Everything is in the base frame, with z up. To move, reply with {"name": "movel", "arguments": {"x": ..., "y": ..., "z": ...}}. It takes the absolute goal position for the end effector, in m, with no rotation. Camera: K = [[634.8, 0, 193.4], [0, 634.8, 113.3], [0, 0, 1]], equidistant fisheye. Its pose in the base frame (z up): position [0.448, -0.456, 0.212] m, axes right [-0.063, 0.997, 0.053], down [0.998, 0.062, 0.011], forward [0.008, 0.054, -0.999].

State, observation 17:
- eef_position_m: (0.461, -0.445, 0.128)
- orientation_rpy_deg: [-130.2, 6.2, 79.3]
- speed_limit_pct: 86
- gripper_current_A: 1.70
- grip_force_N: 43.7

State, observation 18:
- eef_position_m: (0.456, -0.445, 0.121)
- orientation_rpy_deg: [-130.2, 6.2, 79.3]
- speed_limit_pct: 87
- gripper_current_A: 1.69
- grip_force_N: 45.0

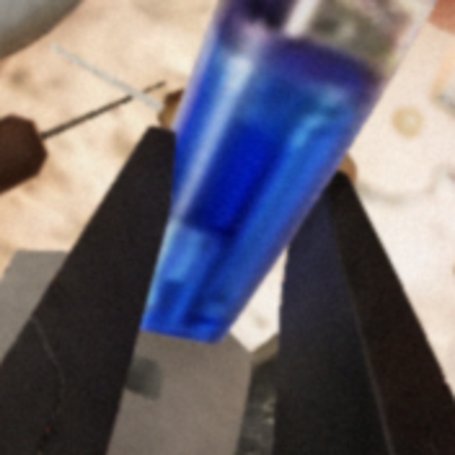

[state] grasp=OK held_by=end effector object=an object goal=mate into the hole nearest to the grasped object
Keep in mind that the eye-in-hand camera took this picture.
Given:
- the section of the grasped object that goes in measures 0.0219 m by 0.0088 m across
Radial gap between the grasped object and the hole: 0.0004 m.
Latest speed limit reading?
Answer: 87%

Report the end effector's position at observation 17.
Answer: (0.461, -0.445, 0.128)

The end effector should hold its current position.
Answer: {"name": "movel", "arguments": {"x": 0.456, "y": -0.445, "z": 0.121}}
